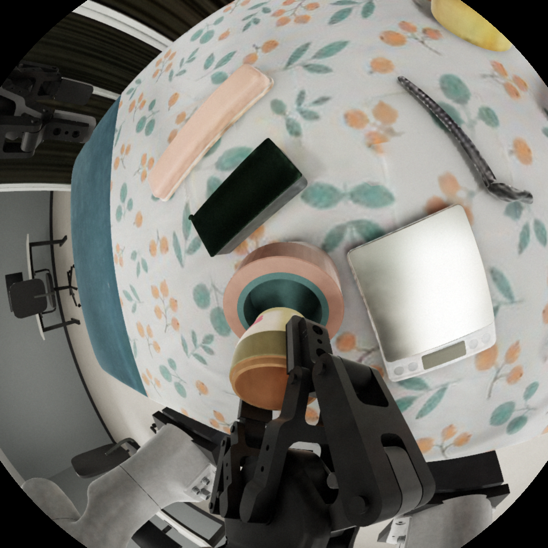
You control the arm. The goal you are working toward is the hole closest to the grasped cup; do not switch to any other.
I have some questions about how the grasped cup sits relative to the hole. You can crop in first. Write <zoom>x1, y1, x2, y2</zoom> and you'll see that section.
<zoom>180, 250, 360, 430</zoom>
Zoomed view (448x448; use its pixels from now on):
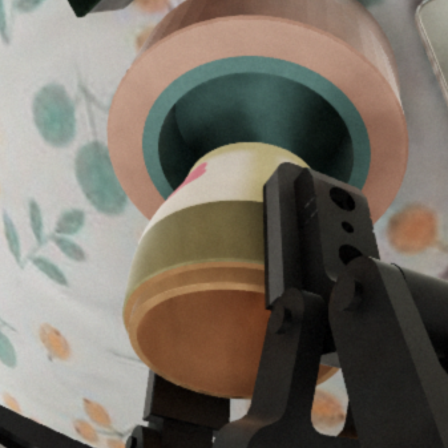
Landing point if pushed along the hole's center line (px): (253, 187)
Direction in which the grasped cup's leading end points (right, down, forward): [0.09, -0.48, 0.88]
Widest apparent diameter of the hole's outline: 196 px
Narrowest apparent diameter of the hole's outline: 158 px
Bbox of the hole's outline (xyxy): [158, 72, 353, 231]
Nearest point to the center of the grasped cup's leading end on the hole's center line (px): (253, 166)
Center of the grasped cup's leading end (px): (252, 193)
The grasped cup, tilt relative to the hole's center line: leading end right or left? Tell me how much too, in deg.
Left, 2.1°
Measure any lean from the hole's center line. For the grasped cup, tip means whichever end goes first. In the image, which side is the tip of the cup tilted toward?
Left
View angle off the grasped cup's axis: 42.1°
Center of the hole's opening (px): (254, 160)
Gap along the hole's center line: 3.0 mm
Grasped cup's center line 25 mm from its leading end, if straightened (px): (243, 252)
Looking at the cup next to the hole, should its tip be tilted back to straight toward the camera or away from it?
Its tip should be tilted back away from the camera.
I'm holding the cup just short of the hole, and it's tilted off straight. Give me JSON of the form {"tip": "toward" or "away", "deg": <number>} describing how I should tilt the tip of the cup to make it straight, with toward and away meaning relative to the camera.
{"tip": "away", "deg": 2.1}
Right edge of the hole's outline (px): (351, 172)
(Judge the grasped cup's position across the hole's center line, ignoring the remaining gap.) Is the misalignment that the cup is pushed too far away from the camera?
Yes
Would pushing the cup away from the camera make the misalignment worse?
Yes
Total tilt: 3.0°
